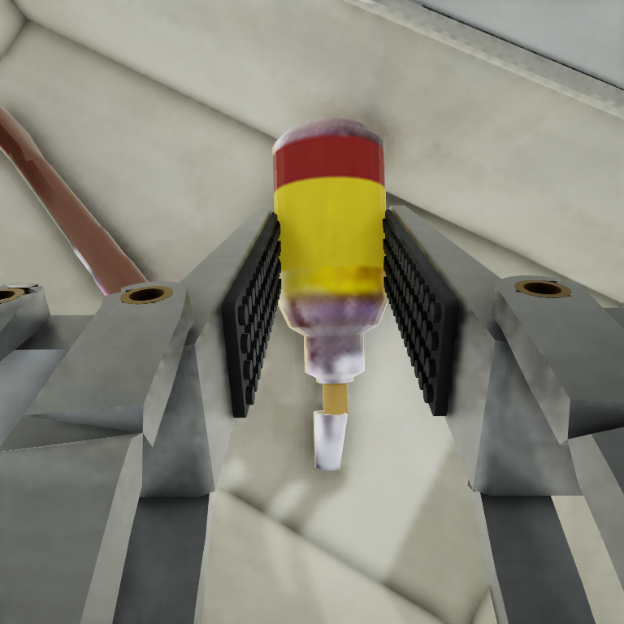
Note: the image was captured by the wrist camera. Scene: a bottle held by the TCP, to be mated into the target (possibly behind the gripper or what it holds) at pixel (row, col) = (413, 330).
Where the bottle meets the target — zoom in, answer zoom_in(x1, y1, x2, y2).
zoom_in(280, 310, 420, 450)
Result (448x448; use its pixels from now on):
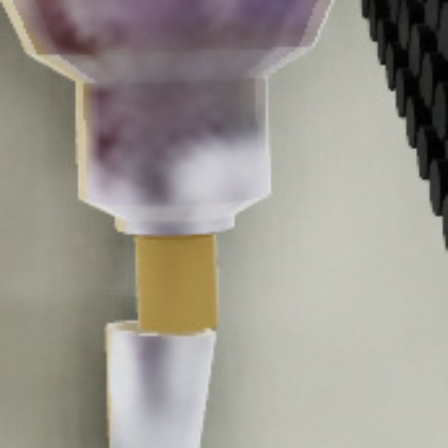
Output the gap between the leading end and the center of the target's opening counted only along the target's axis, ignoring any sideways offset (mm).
1.6 mm
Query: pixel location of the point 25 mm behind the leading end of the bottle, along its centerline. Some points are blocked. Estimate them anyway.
(170, 49)
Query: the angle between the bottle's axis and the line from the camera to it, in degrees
79 degrees
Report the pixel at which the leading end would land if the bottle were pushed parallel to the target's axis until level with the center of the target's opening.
(177, 342)
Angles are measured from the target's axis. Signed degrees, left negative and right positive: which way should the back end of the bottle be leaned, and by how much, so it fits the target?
+5°
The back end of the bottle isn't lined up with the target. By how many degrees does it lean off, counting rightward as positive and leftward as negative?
-5°
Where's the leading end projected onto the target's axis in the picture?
(161, 312)
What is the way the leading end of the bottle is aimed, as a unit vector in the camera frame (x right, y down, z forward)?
[0.03, 1.00, -0.02]
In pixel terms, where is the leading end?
(178, 324)
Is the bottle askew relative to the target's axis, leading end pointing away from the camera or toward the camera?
Away
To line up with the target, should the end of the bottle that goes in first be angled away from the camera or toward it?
toward
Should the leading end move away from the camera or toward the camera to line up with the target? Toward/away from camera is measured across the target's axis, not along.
Away
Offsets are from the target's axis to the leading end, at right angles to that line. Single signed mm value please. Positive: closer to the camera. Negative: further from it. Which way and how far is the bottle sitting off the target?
8.4
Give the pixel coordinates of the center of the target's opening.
(160, 329)
